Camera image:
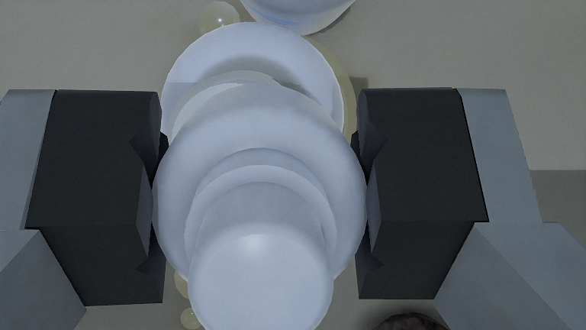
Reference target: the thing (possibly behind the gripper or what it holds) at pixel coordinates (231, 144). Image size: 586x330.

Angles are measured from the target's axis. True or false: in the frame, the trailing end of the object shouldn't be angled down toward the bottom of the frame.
True
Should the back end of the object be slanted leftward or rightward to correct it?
It should be slanted leftward.
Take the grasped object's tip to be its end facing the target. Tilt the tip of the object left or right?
Right
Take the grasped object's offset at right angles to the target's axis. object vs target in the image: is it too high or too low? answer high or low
low
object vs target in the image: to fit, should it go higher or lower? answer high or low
high
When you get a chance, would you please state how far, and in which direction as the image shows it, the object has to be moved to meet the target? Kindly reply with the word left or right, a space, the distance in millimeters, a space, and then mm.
left 3.7 mm
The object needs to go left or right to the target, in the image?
Left
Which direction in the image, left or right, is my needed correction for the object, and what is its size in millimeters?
Left, 3.7 mm
